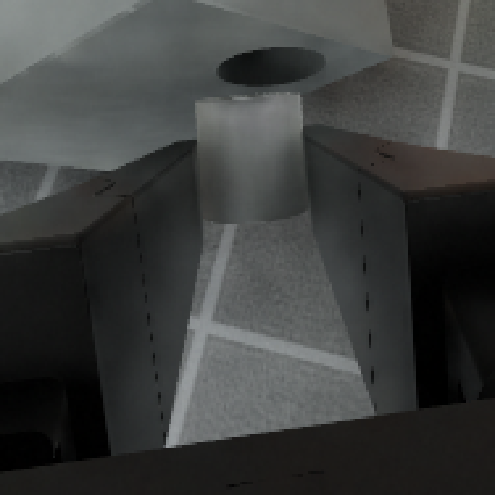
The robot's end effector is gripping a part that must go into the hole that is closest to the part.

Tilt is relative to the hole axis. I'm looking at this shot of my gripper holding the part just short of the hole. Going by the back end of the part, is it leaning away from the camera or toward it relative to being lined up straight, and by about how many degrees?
Away from the camera, 20°
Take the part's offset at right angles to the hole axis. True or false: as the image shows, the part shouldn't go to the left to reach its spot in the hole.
True
